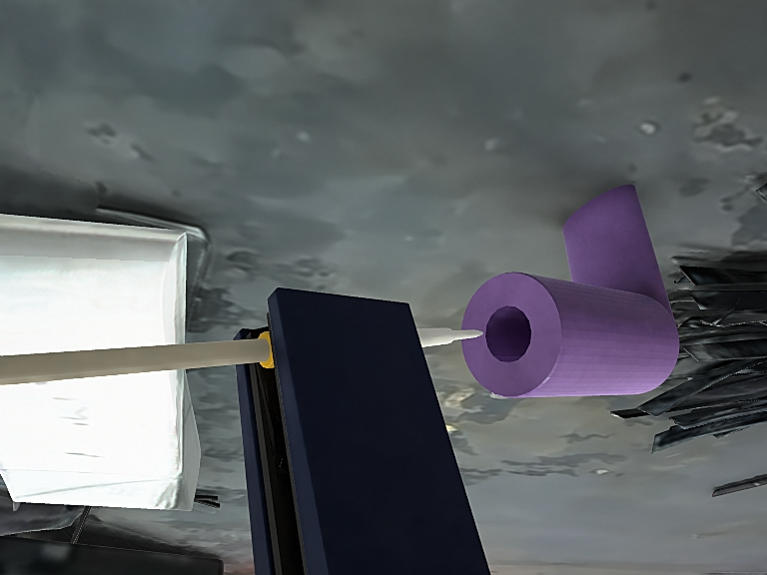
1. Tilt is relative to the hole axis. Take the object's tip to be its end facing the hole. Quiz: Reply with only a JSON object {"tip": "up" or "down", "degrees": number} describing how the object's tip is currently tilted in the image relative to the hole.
{"tip": "up", "degrees": 6}
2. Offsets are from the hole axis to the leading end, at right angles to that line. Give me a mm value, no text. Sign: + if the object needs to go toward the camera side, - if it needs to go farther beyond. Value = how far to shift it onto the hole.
5
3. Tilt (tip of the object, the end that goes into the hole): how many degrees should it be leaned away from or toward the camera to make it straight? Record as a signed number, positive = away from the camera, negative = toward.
3°
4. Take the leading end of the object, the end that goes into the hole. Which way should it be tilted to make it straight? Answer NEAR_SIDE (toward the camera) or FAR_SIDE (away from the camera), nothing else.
FAR_SIDE
